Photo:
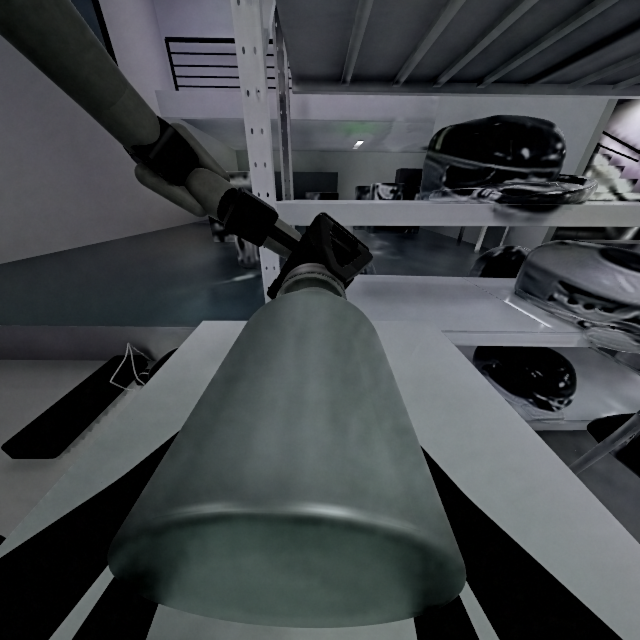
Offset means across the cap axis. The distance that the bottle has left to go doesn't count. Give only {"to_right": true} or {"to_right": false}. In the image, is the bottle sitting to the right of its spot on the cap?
{"to_right": true}
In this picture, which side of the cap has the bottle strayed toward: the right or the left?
It has strayed toward the right.
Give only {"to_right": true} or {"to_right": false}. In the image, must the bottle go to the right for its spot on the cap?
{"to_right": false}
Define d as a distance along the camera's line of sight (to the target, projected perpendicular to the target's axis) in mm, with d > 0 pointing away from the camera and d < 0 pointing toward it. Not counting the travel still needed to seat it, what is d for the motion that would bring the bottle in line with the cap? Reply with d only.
-3
